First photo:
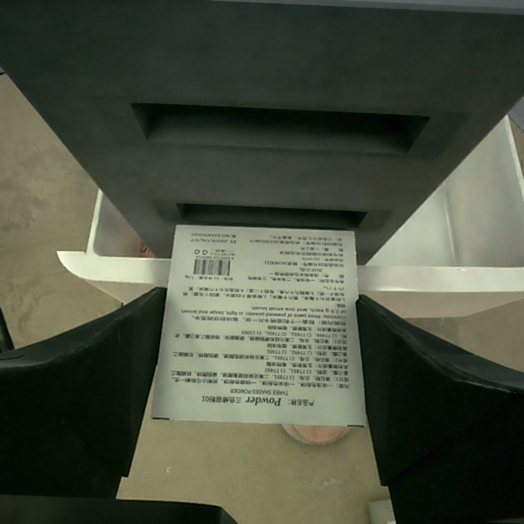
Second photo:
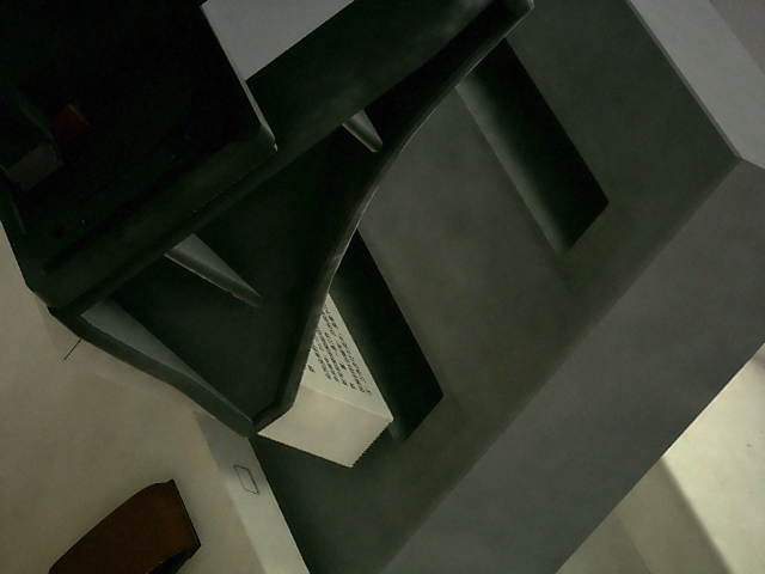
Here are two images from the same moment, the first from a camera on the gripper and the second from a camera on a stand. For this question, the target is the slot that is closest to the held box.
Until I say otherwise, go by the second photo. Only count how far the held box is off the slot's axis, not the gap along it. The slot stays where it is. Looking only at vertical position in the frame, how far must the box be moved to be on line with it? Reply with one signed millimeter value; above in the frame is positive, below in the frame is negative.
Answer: +8 mm
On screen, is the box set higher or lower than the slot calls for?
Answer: lower
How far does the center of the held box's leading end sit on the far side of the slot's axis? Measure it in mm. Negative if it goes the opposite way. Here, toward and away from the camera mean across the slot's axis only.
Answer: +7
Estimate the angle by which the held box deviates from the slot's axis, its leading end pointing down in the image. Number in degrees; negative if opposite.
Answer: +1
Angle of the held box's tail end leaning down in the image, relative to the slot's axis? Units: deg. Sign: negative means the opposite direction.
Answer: -1
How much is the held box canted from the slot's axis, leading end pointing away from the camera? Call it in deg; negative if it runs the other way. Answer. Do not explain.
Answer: +1
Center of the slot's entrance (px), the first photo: [271, 216]
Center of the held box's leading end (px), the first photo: [264, 234]
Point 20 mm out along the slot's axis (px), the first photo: [269, 260]
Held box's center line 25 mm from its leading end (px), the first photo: [263, 287]
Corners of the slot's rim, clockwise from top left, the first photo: [175, 202], [368, 211], [357, 227], [182, 220]
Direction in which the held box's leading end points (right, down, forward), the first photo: [0.04, -0.94, 0.35]
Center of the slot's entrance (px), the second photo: [359, 300]
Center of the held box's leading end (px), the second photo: [312, 324]
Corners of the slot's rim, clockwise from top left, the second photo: [323, 164], [445, 394], [398, 449], [281, 215]
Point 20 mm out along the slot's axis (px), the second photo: [289, 273]
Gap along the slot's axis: 4 mm
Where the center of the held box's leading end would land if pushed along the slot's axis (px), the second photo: [326, 329]
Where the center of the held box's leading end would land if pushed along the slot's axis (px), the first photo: [265, 226]
